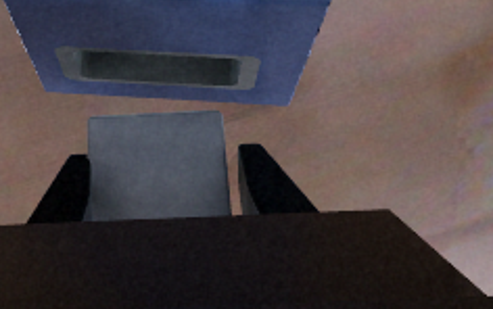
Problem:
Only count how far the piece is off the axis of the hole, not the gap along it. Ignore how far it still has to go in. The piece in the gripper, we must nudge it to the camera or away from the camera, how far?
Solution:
To the camera, 5.1 mm.
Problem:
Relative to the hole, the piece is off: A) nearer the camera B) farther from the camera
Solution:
B
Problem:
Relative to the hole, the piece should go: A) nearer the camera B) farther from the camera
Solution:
A
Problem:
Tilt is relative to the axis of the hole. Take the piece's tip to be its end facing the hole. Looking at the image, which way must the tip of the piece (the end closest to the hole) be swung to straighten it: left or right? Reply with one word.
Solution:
right
